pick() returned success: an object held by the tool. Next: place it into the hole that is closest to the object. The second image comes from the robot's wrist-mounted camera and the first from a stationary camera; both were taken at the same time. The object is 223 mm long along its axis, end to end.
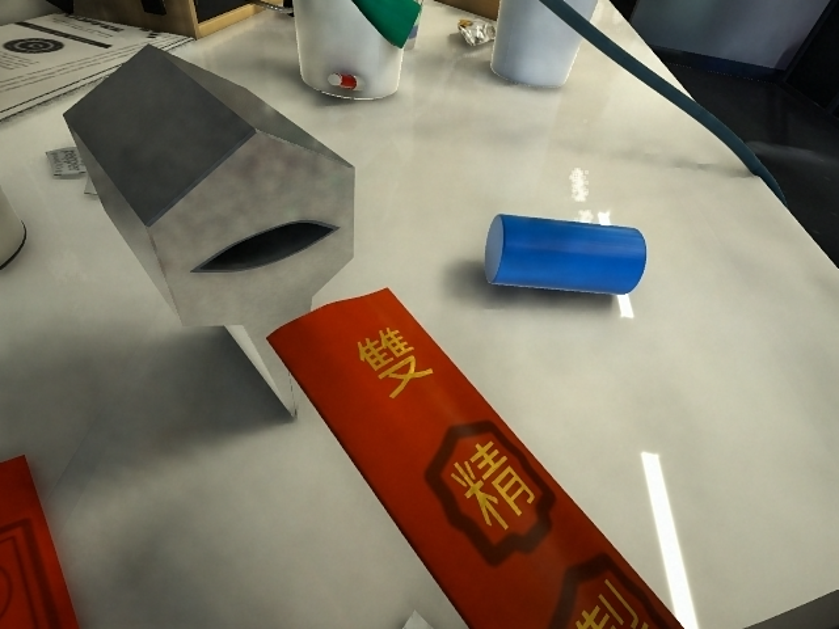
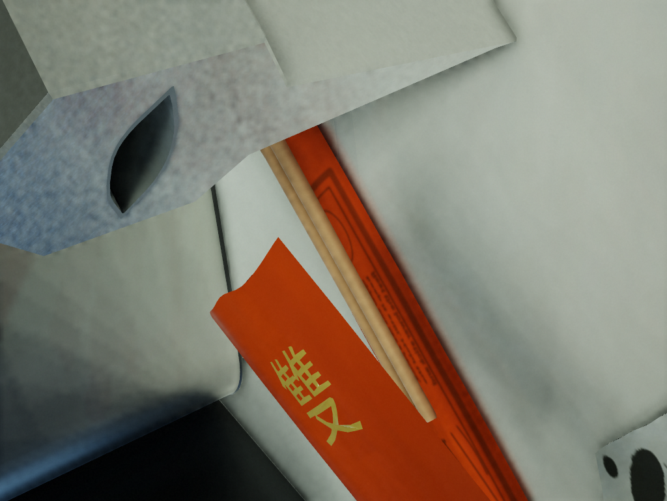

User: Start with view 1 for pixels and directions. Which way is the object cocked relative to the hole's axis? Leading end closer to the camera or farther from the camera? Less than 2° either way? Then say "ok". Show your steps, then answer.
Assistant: If it were straight, the object would be seen about 53° from end-on
It's seen about 63° from end-on
Its tail end leans 63 - 53 = 10° farther from the camera, so its leading end points closer to the camera
So: Closer
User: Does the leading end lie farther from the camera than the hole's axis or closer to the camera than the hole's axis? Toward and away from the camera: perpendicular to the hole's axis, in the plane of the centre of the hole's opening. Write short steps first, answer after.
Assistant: View 1: leading end at [330, 307], hole at [272, 245]
View 2: leading end at [237, 278], hole at [140, 162]
Let g be the gap along the axis, d the offset away from view 1's camera, and s the offset to the right in view 1
s ≈ -0.4 mm
In view 1 it looks 15.3 mm out along the axis: 0.68 g + 0.74 d = 15.3
In view 2 it looks 17.0 mm out along the axis: 0.92 g - 0.07 d - 0.37 s = 17.0
Solving: g = 18.6 mm, d = 3.6 mm
So: Farther
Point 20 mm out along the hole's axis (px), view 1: [327, 302]
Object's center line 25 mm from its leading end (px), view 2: [370, 446]
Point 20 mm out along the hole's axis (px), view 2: [213, 305]
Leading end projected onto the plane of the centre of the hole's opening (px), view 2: [168, 148]
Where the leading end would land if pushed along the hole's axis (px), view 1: [281, 257]
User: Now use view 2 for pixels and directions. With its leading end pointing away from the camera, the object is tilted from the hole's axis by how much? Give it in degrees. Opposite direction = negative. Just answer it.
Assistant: -4
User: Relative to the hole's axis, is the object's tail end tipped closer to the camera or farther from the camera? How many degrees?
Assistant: Farther, 4°
